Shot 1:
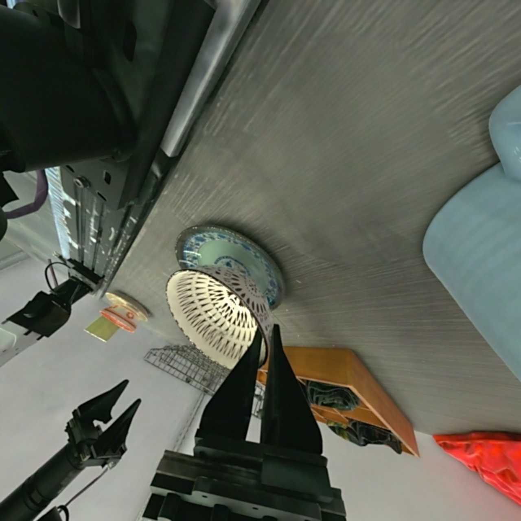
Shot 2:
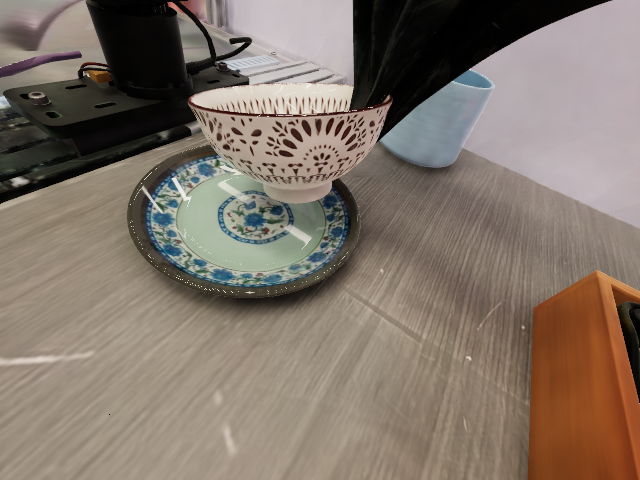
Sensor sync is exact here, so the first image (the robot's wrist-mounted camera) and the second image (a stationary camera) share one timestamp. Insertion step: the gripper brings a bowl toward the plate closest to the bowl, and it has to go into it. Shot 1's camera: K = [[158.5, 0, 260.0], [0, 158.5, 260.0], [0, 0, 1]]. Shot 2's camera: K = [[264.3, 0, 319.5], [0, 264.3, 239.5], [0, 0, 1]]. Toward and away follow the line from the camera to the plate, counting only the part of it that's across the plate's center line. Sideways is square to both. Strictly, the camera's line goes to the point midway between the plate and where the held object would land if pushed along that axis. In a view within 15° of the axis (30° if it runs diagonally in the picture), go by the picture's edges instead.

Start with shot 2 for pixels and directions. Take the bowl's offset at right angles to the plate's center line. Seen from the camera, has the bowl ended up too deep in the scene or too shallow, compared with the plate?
Too deep

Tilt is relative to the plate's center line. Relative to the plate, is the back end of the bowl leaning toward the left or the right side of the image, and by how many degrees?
Toward the left side, 10 degrees

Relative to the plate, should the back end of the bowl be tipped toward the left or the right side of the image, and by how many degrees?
Toward the right side, 10 degrees

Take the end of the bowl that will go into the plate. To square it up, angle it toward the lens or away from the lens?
Away from the lens

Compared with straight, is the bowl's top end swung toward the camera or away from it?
The top end is swung away from the camera.

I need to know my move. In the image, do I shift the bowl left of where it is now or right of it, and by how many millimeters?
Left of it, 28.9 mm

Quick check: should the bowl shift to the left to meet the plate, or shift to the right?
It should shift to the left.
